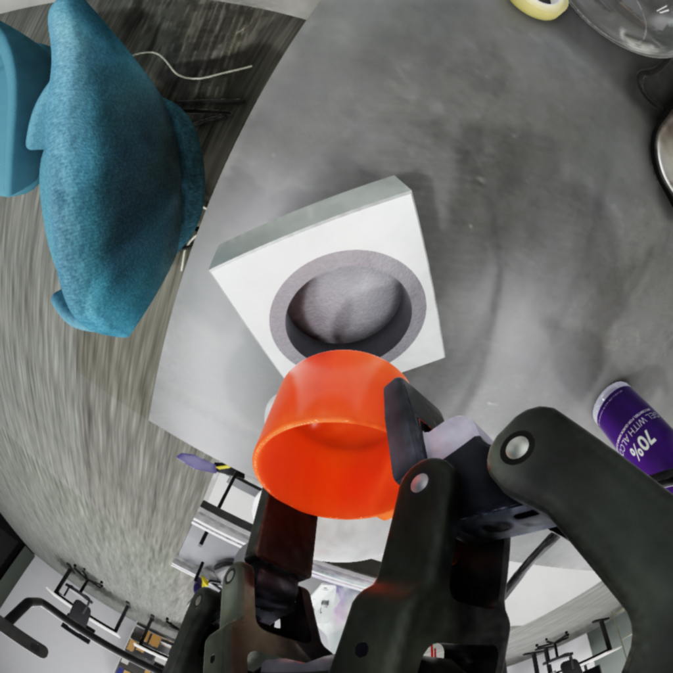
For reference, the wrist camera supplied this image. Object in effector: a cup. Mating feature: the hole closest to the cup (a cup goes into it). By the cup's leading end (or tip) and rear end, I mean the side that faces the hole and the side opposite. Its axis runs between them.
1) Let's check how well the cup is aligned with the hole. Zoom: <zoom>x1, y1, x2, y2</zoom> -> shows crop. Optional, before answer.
<zoom>150, 180, 570, 600</zoom>
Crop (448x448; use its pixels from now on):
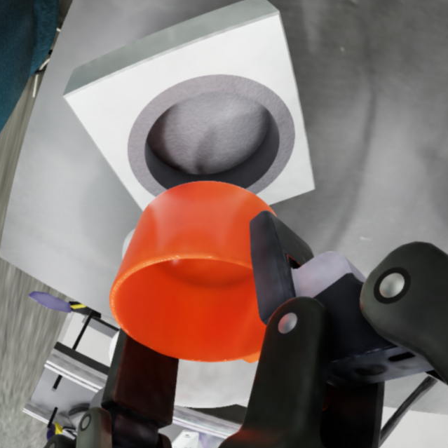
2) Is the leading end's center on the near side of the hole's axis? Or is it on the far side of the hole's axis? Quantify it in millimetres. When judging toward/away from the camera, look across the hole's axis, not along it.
8.1 mm to the far side
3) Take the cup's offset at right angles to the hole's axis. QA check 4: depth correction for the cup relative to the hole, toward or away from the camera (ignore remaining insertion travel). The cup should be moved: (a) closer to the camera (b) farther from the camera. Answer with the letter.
a
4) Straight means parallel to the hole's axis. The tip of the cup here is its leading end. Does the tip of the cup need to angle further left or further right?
Further left
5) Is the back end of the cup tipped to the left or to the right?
left
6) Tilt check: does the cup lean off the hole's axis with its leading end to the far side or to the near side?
Far side
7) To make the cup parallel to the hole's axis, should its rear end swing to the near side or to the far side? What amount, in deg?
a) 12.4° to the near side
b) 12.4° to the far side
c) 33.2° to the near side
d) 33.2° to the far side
b
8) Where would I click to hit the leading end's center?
[209, 237]
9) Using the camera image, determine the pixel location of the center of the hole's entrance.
[213, 151]
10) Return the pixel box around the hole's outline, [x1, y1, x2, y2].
[144, 91, 279, 199]
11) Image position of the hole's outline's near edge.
[202, 92]
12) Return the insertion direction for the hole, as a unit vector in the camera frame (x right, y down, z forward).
[-0.12, -0.66, 0.75]
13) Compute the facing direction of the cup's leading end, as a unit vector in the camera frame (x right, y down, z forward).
[0.08, -0.51, 0.86]
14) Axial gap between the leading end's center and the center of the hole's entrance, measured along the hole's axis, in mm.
35.9 mm
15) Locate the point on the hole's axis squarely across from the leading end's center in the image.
[229, 218]
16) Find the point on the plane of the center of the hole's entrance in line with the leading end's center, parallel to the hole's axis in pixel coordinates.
[197, 169]
